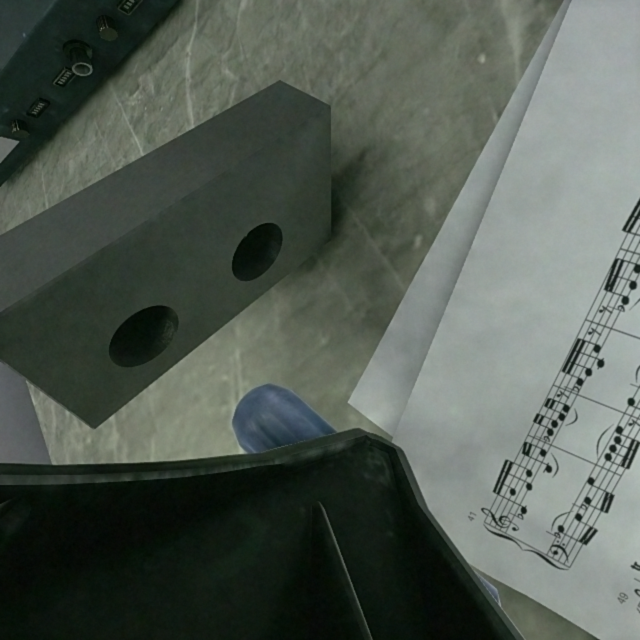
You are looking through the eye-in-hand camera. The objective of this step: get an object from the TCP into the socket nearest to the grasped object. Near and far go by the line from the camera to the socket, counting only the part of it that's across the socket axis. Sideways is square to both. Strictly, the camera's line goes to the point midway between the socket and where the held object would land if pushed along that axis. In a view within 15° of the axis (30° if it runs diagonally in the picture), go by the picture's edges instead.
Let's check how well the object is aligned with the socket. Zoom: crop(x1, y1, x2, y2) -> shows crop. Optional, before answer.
crop(10, 210, 310, 510)
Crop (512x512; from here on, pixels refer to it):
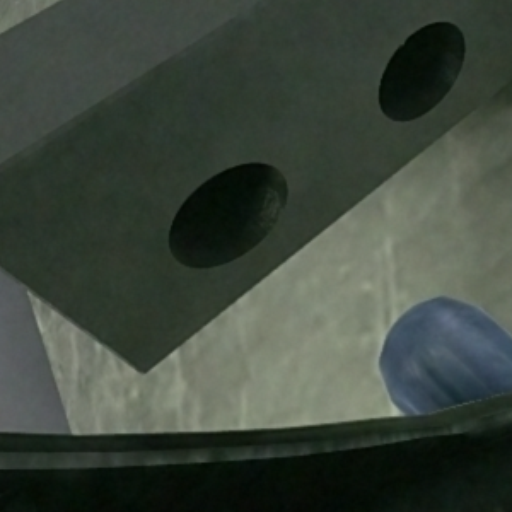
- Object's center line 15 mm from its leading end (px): (470, 385)
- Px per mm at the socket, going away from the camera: 3.6
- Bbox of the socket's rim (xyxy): [169, 162, 287, 268]
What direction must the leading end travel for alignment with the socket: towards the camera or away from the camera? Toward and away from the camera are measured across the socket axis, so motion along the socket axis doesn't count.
Towards
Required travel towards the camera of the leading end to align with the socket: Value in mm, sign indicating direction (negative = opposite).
8
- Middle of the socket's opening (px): (231, 216)
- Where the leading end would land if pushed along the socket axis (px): (285, 206)
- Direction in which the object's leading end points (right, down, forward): [-0.73, -0.57, 0.38]
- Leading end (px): (407, 325)
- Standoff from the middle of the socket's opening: 35 mm
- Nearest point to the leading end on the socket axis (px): (358, 346)
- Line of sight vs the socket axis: 52 degrees
